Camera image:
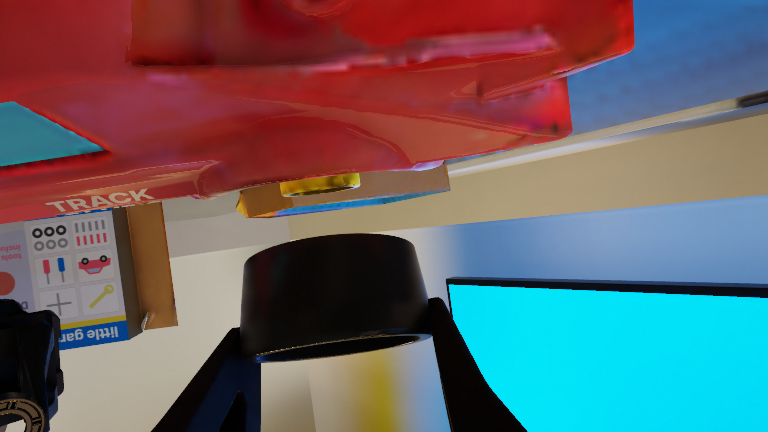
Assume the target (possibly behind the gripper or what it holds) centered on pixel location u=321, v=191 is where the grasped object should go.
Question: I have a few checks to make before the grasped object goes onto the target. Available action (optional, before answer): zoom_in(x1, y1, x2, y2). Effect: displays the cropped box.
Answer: zoom_in(180, 132, 480, 432)
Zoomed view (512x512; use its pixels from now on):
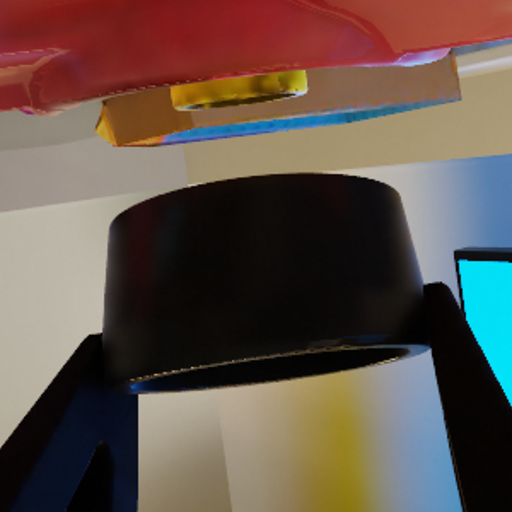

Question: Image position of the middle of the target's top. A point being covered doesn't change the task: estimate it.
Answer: (241, 101)

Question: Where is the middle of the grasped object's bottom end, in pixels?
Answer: (257, 217)

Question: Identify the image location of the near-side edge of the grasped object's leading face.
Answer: (254, 174)

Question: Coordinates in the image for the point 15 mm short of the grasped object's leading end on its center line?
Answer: (268, 315)

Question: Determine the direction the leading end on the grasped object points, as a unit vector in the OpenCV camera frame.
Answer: [-0.13, -0.94, 0.32]

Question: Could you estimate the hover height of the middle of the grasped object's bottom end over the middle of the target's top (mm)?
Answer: 18

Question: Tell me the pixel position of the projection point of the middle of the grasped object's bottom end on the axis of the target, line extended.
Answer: (257, 219)

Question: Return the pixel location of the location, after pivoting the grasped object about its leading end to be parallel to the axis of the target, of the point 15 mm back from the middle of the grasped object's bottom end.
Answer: (271, 314)

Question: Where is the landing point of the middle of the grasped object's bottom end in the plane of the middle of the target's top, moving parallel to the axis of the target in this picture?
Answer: (242, 102)

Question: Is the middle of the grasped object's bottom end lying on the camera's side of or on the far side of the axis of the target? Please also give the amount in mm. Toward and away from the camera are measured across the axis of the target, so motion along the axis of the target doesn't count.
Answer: Hard to tell from this view: somewhere between 8 mm to the camera's side and 8 mm to the far side. I'd look again from closer, or from another side.

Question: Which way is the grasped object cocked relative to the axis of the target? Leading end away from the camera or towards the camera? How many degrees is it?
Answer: 18° away

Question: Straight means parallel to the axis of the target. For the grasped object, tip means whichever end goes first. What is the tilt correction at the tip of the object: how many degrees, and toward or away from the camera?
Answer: 18° toward the camera

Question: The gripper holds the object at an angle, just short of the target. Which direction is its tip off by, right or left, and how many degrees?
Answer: Right, 2 degrees

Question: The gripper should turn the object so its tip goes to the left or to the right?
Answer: So the tip goes to the left.
